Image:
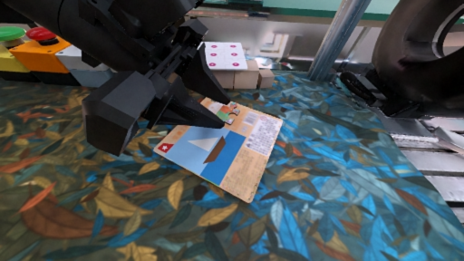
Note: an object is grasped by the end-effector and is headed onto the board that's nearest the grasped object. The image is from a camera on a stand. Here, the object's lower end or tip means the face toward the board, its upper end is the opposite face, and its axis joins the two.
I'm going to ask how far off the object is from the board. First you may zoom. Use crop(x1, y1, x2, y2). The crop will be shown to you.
crop(70, 11, 320, 261)
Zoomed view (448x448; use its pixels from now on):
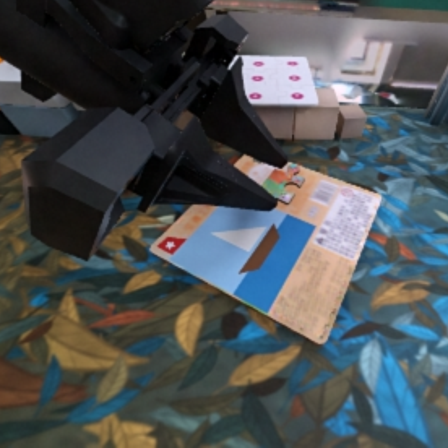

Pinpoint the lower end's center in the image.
(281, 187)

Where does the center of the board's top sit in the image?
(277, 219)

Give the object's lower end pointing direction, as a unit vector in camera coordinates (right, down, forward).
[-0.01, 0.64, 0.77]

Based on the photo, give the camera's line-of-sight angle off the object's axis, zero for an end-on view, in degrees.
46

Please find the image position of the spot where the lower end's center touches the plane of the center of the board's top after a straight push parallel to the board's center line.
(280, 214)

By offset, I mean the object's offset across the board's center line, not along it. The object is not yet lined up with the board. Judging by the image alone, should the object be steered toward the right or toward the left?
Toward the left

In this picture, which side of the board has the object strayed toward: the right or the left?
It has strayed toward the right.

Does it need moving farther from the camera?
No.

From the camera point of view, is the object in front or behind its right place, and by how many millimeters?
Behind, 6 mm
